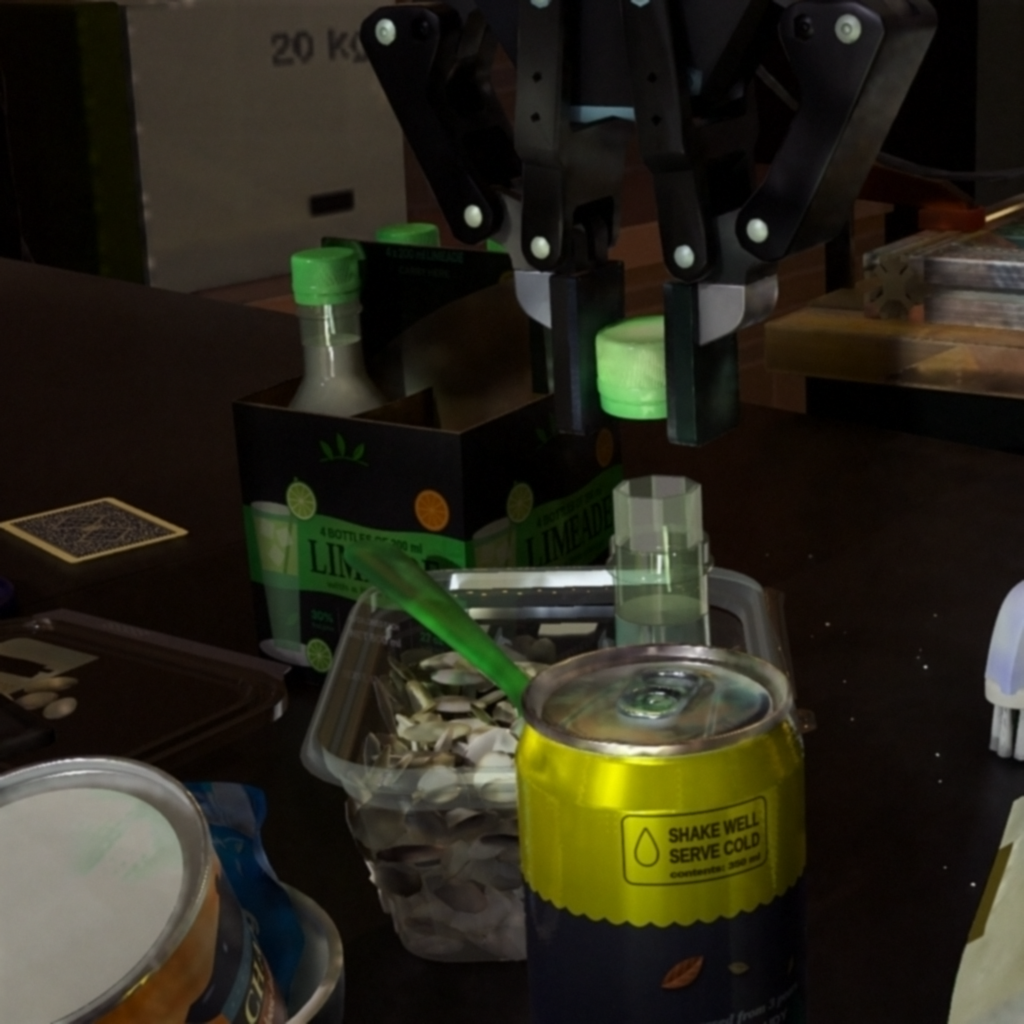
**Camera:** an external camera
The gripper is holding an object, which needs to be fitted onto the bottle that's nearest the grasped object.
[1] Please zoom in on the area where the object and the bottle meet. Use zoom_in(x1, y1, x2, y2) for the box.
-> zoom_in(540, 270, 820, 550)
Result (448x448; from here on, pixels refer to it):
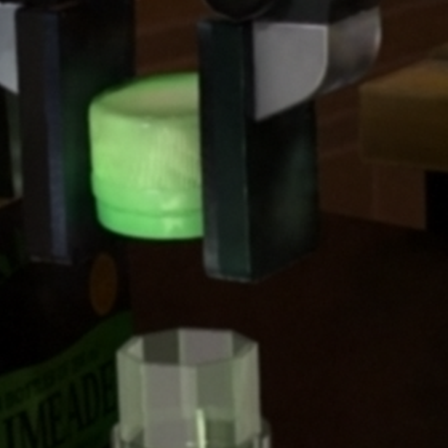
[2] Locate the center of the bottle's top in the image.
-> [187, 347]
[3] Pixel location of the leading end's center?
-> [183, 211]
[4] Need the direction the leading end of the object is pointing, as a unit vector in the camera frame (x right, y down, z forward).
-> [0.09, 0.93, 0.36]
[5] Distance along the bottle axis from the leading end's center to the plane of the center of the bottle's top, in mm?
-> 20.7 mm
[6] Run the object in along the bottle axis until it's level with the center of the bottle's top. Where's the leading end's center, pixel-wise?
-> [188, 346]
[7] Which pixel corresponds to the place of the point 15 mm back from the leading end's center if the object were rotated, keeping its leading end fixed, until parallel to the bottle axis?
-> [179, 111]
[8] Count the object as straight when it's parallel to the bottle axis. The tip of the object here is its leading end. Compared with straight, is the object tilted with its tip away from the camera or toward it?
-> It's tilted with its tip away from the camera.
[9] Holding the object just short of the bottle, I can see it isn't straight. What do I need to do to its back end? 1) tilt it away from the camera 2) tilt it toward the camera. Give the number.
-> 1
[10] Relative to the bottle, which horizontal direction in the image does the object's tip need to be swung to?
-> Left
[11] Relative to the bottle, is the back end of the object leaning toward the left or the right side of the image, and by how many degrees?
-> Toward the left side, 1.5 degrees
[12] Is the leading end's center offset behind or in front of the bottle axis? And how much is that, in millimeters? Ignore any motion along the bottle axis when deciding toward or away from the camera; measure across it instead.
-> behind, 0.1 mm
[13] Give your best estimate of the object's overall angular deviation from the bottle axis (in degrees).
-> 4.4 degrees
